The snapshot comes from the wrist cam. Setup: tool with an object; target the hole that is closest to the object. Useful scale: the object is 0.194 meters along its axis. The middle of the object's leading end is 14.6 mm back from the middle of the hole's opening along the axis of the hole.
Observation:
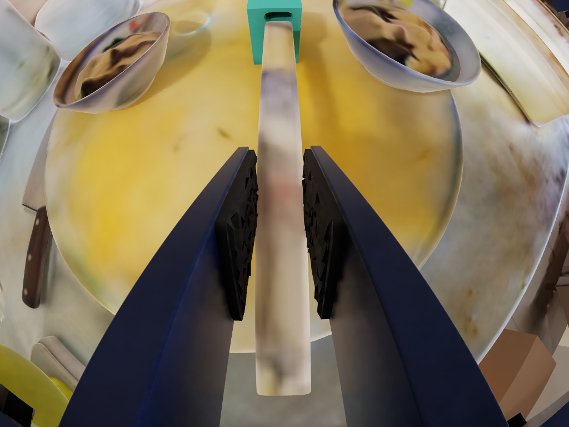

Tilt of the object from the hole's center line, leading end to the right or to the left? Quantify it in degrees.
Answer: Right, 0.5 degrees
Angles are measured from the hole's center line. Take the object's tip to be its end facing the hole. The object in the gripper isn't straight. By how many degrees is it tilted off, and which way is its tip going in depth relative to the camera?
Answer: 8.3°, tip away from the camera
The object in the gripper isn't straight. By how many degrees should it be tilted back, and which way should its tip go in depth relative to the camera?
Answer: 8.3°, tip toward the camera
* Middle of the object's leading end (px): [278, 25]
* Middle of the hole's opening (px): [278, 17]
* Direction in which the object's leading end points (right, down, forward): [-0.02, -0.94, 0.34]
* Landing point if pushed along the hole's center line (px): [278, 14]
